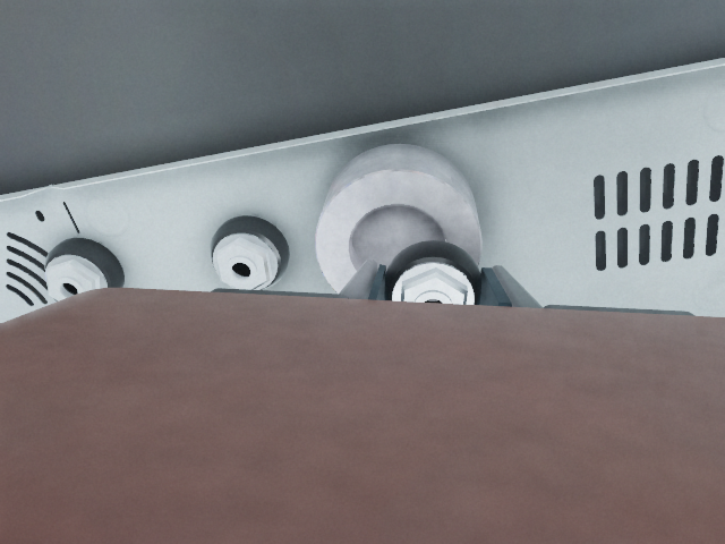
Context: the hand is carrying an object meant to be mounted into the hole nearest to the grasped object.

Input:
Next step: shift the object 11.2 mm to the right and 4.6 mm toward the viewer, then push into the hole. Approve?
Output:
Not yet. That move goes the wrong way. Tilt the object's rear end 3° away from the viewer, pivoting on its leading end. Move the object 11.2 mm to the left and 4.6 mm toward the viewer. Then push it straight in.
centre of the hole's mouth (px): (397, 249)
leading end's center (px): (432, 284)
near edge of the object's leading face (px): (433, 240)
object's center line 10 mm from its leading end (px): (432, 300)
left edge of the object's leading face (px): (384, 283)
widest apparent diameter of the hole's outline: 98 px
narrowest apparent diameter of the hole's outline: 86 px
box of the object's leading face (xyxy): [384, 240, 481, 326]
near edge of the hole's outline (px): (397, 203)
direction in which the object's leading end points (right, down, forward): [0.10, -0.45, 0.89]
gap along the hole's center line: 14.3 mm
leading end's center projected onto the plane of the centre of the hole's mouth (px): (431, 262)
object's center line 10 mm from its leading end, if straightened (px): (433, 302)
